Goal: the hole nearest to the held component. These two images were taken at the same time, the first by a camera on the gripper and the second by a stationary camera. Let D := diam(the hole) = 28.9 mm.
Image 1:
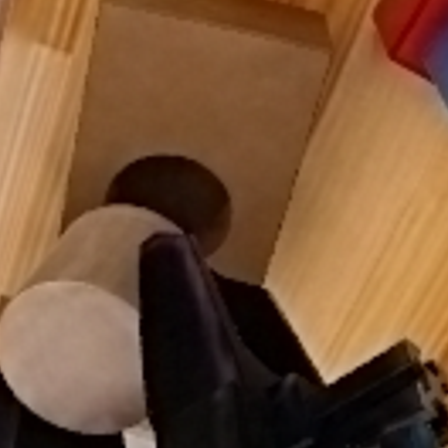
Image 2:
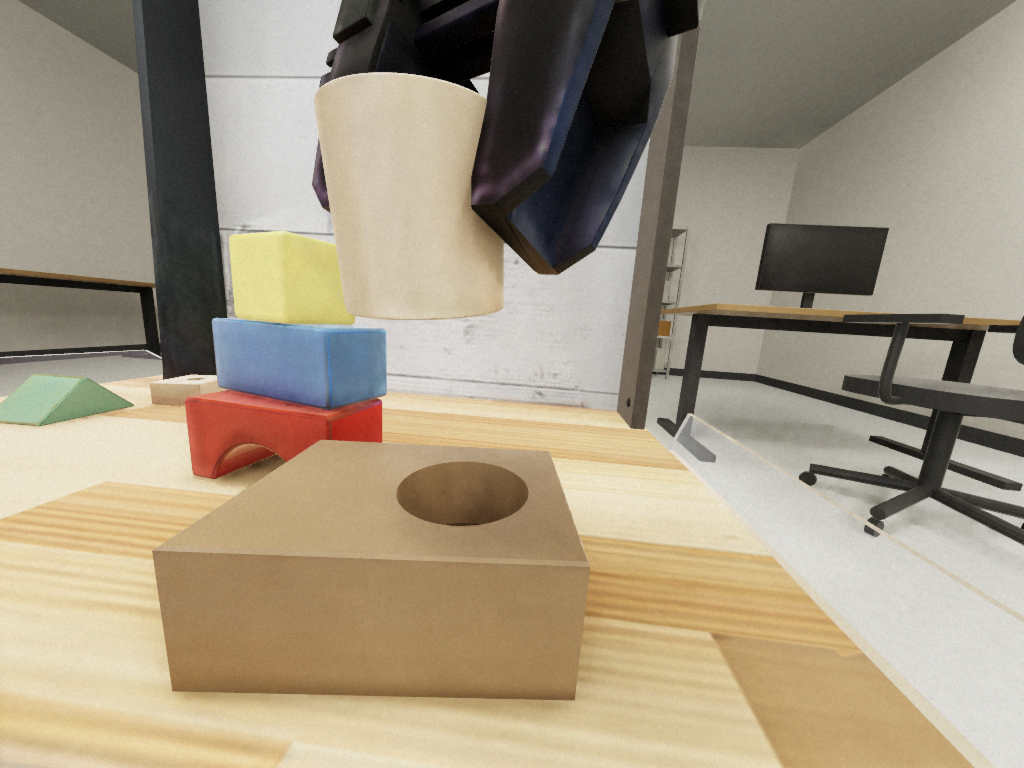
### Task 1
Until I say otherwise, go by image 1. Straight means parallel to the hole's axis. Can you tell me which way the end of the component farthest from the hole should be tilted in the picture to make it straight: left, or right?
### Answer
Right

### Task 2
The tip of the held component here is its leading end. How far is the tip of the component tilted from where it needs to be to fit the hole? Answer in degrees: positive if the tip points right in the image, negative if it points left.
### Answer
+9°

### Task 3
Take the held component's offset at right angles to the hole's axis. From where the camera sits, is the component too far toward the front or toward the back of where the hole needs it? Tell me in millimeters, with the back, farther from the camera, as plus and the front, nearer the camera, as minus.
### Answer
-8 mm

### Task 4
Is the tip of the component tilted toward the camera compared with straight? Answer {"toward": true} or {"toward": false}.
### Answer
{"toward": false}

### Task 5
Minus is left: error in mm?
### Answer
-5 mm

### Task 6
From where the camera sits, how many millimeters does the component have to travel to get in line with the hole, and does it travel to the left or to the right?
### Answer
5 mm, to the right

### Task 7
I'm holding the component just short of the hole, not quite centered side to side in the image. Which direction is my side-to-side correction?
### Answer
Rightward.
